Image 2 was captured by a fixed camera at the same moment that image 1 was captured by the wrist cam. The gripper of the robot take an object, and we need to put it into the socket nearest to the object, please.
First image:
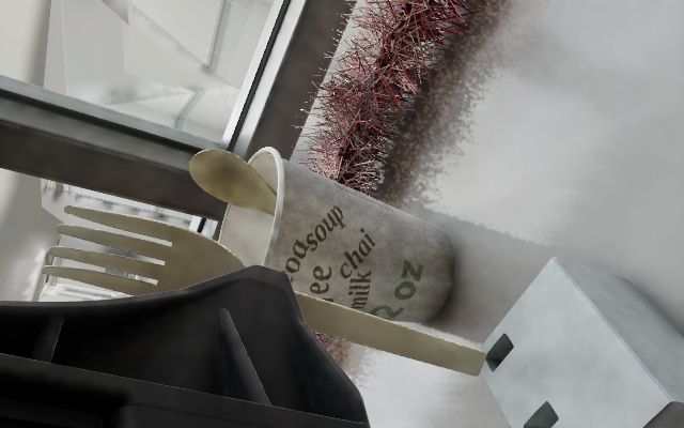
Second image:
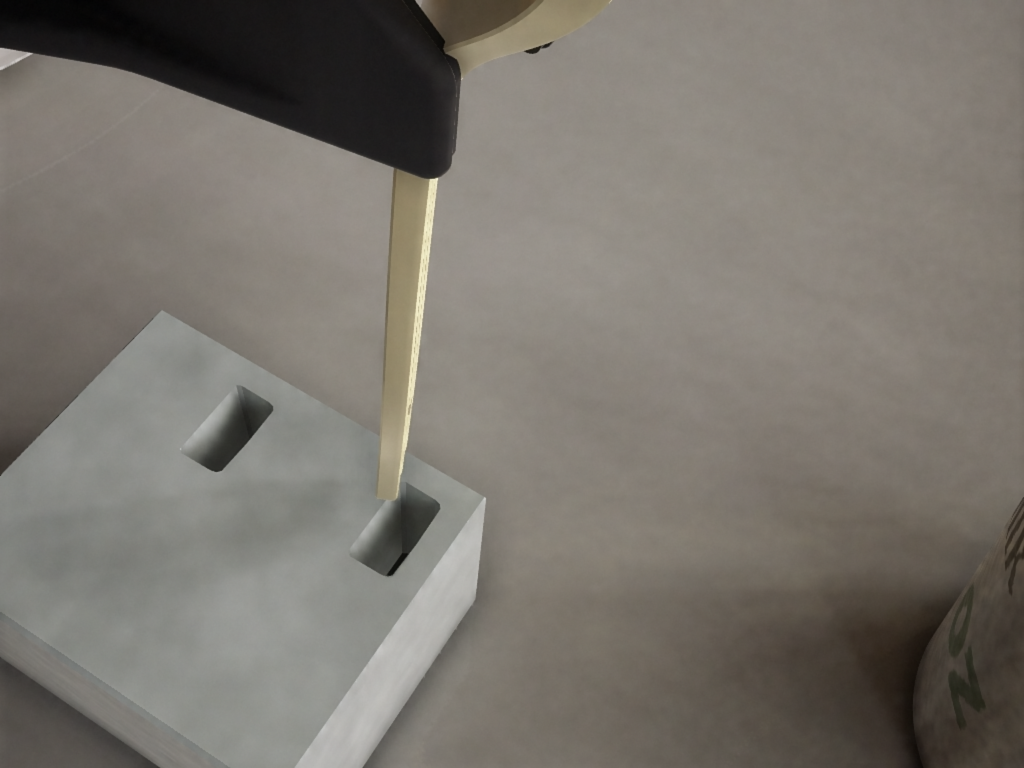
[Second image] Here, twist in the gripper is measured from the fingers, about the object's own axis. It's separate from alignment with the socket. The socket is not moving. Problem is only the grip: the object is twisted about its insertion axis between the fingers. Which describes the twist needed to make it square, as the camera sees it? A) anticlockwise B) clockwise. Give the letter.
B

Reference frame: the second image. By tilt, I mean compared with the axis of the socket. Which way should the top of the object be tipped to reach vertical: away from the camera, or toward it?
away

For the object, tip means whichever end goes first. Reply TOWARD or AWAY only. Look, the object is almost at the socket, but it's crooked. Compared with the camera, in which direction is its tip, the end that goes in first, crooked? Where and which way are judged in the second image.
AWAY

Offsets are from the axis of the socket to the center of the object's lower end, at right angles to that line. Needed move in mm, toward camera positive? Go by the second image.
5.4 mm

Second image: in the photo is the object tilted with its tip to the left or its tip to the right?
left

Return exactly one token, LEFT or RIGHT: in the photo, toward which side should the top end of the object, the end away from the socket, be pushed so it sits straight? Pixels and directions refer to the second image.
LEFT

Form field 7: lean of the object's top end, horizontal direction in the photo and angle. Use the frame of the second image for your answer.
Right, 3.4°

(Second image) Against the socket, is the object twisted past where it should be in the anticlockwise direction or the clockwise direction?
anticlockwise
